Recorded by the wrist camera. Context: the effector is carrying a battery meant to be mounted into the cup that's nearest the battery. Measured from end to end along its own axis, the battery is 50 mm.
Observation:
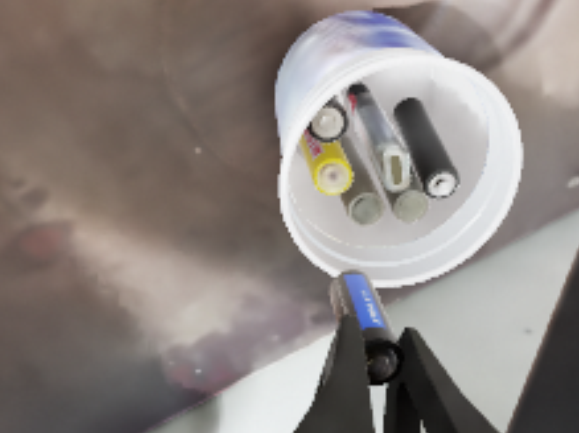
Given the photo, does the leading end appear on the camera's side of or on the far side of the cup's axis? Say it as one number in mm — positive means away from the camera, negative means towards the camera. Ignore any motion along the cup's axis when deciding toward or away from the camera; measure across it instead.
13.0
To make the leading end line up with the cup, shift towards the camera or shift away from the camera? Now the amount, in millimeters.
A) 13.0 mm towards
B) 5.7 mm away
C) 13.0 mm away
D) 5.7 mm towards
A
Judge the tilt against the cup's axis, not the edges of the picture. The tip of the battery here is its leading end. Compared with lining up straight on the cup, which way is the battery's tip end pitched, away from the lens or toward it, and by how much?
Away from the lens, 15.7°
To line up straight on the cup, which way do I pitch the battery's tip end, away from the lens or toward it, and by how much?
Toward the lens, 15.7°
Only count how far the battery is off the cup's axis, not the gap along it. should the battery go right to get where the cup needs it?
yes
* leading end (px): (351, 289)
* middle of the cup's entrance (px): (406, 187)
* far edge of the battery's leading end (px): (360, 307)
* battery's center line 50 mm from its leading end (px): (378, 365)
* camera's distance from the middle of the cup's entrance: 21.1 cm
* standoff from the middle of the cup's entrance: 20.7 mm
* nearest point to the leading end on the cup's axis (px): (424, 220)
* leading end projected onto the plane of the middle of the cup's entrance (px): (338, 253)
